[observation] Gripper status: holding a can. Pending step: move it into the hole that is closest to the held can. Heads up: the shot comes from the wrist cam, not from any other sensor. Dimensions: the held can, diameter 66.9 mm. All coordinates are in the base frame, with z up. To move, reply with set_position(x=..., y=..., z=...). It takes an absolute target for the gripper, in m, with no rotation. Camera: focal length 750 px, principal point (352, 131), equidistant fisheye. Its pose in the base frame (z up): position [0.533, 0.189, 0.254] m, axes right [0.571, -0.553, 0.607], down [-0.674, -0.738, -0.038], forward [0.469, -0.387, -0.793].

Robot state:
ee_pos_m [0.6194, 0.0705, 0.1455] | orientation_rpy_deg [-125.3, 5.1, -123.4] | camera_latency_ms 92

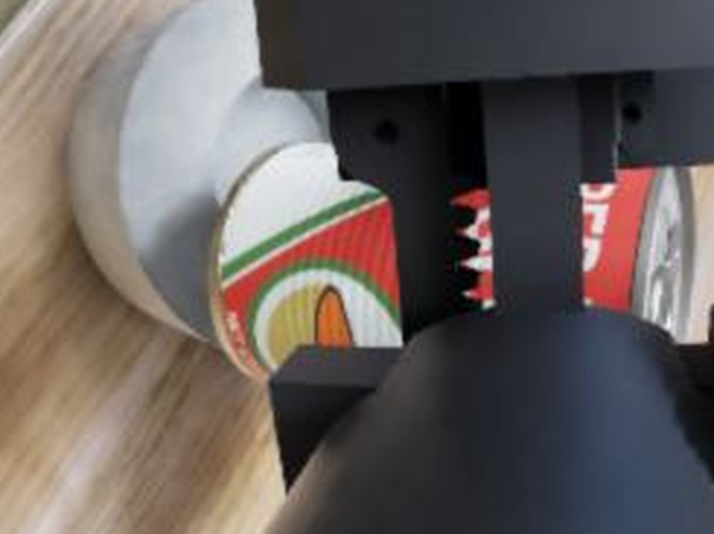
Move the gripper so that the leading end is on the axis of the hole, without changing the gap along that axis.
set_position(x=0.6553, y=0.0727, z=0.1455)

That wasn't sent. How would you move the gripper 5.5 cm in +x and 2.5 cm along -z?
set_position(x=0.6744, y=0.0705, z=0.1205)
